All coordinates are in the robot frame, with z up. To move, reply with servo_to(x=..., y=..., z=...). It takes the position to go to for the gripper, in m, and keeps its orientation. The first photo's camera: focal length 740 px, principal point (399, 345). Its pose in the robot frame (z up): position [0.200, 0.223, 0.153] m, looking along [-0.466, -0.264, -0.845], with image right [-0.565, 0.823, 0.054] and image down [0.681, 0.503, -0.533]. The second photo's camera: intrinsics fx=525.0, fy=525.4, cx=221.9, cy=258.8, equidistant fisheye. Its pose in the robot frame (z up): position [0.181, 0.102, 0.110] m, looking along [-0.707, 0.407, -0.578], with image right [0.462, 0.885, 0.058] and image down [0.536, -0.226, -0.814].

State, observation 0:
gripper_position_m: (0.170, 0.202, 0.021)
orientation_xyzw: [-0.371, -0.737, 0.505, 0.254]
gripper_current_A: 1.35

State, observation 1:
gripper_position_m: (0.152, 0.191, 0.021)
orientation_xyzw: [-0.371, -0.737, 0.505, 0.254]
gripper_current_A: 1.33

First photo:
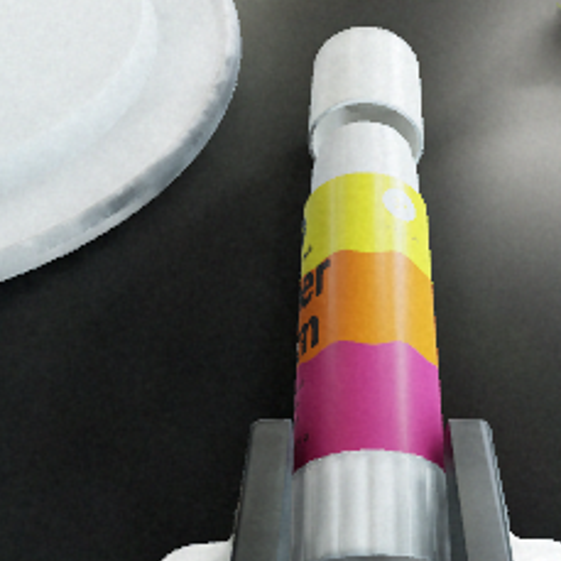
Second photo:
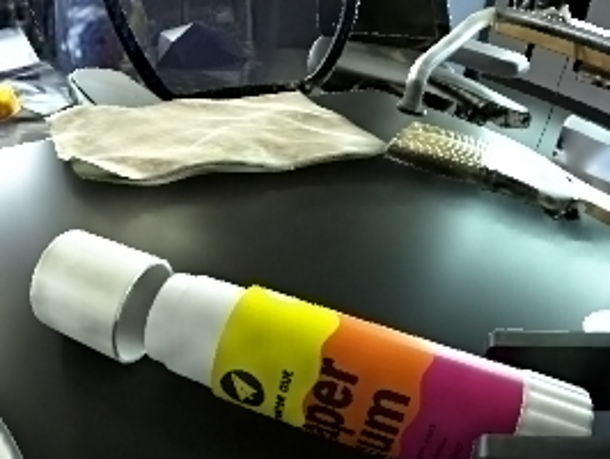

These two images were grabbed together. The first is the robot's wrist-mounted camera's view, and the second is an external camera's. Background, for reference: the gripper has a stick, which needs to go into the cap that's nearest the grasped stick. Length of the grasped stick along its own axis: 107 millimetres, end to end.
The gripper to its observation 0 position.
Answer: servo_to(x=0.170, y=0.202, z=0.021)

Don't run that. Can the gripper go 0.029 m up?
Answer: servo_to(x=0.152, y=0.191, z=0.050)
